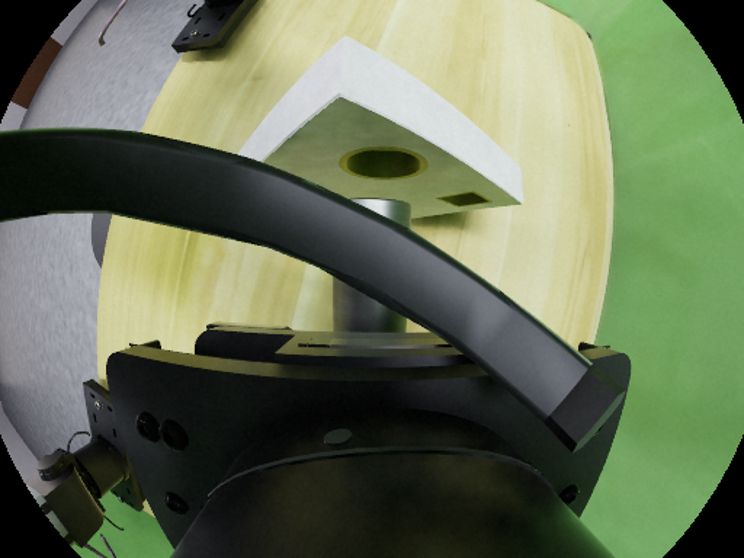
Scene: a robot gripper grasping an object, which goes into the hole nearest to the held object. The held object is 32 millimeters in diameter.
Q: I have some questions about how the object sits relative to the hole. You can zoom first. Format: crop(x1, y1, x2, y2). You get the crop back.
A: crop(230, 40, 500, 310)
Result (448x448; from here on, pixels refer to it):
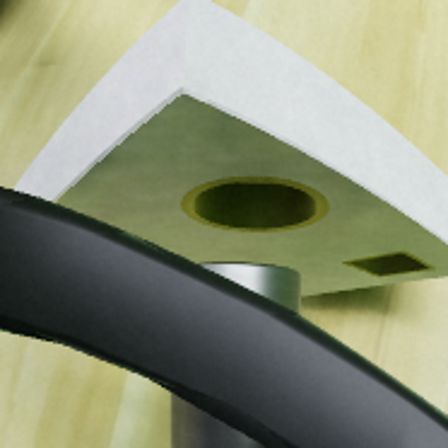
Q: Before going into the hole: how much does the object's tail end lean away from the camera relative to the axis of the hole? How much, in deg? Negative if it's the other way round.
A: +7.5
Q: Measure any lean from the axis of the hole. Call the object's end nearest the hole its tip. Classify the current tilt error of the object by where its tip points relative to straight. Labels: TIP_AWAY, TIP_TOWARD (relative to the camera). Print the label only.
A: TIP_TOWARD
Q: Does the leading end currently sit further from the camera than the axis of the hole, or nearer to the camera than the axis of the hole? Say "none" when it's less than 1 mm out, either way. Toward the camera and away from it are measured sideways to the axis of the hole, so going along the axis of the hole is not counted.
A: Nearer
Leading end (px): (237, 270)
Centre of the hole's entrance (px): (255, 208)
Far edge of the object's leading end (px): (237, 277)
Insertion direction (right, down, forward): [0.02, -1.00, -0.02]
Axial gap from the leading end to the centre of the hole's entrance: 18.2 mm
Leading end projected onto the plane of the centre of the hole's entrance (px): (238, 203)
